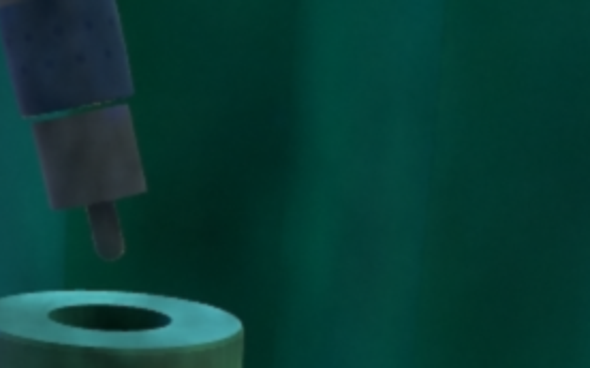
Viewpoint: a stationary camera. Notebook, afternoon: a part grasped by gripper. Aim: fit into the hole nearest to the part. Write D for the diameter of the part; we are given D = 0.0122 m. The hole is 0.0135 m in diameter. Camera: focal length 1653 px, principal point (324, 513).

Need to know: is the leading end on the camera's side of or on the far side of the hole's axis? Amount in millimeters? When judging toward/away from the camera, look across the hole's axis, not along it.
camera's side, 1.6 mm
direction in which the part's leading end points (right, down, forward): [0.19, 0.95, 0.25]

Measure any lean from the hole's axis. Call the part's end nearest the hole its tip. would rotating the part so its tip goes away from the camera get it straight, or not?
yes

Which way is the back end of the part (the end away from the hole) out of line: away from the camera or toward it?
Away from the camera
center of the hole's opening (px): (110, 317)
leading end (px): (112, 260)
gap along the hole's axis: 6.5 mm
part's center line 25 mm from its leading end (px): (58, 19)
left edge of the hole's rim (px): (47, 314)
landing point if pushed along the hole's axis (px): (111, 320)

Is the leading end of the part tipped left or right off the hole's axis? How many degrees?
right, 15 deg

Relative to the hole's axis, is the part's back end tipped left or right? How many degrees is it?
left, 15 deg
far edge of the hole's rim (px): (110, 304)
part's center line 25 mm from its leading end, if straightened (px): (120, 15)

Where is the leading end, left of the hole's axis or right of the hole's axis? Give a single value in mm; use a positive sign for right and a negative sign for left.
0.1
